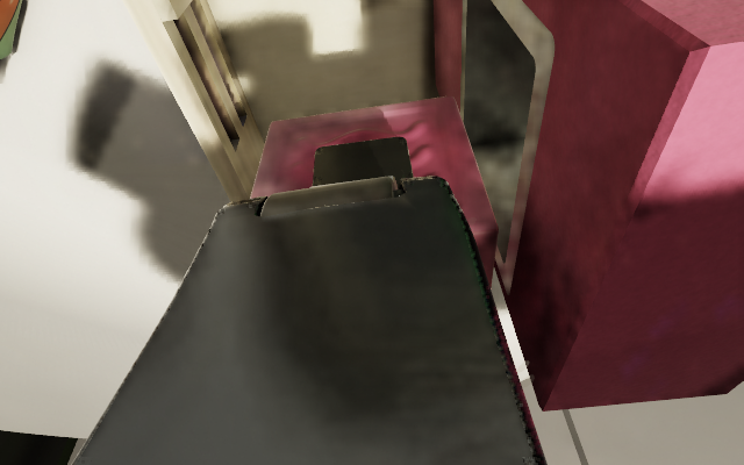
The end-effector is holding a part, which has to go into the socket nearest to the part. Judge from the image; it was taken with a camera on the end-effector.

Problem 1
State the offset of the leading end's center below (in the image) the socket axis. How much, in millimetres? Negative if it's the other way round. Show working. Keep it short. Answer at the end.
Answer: Leading end at (471, 225), socket at (486, 119)
Gap along the axis ≈ 6.2 mm
Pushed straight in, it lands at (493, 222)
Its miss has a component of 102.9 px toward the bottom of the picture
Scale that way ≈ 3.66 px/mm
Offset = 102.9 / 3.66 = 28.1 mm
Answer: 28.1

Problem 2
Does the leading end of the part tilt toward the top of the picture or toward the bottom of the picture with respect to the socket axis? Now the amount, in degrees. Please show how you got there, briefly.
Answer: Leading end at (471, 225)
10 mm back along its center line: (436, 229)
If it were straight, that would be at (436, 229)
The difference has a component of 0.5 px toward the top of the picture
At about 3.46 px/mm, that's 0.5 / 3.46 = 0.1 mm
Its tail end leans asin(0.1 / 10) = 1° that way, so its leading end points toward the bottom of the picture
Answer: Down, 1°

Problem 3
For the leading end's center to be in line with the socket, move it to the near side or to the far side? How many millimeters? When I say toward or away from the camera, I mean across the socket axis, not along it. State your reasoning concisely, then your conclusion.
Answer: Leading end at (471, 225), socket at (486, 119)
Gap along the axis ≈ 6.2 mm
Pushed straight in, it lands at (493, 222)
Its miss has a component of 4.0 px to the far side
Scale that way ≈ 0.85 px/mm
Offset = 4.0 / 0.85 = 4.7 mm
Answer: Near side, 4.7 mm
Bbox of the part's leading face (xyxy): [454, 93, 503, 355]
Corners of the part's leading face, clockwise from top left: (456, 93), (503, 228), (485, 355), (454, 223)
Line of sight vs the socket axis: 77°
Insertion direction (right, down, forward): [0.99, -0.13, -0.07]
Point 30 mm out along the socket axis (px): (374, 135)
